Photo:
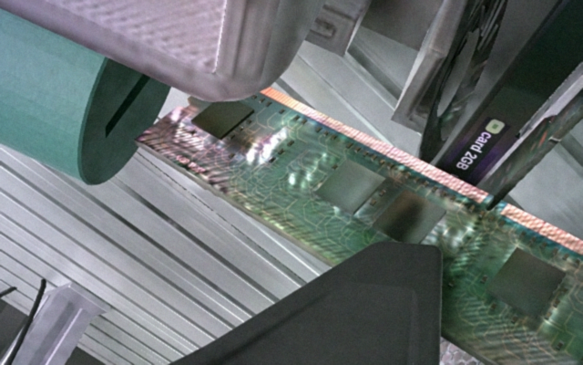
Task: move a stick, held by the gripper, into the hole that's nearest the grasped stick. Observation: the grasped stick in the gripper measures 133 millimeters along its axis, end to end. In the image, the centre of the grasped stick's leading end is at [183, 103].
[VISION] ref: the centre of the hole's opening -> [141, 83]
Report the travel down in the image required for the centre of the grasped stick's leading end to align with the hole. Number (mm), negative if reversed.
0
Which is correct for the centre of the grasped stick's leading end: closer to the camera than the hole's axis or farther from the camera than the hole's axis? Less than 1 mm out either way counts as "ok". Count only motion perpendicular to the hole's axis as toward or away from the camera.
ok
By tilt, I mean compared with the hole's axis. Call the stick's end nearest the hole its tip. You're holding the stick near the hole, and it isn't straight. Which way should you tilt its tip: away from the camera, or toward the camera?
toward
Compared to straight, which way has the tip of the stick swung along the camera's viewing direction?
Away from the camera
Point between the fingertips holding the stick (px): [404, 256]
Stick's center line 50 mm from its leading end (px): [356, 199]
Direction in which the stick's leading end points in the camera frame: [-0.76, -0.44, 0.48]
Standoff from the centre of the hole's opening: 11 mm
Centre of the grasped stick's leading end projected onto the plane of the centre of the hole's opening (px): [141, 84]
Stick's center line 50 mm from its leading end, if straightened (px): [379, 193]
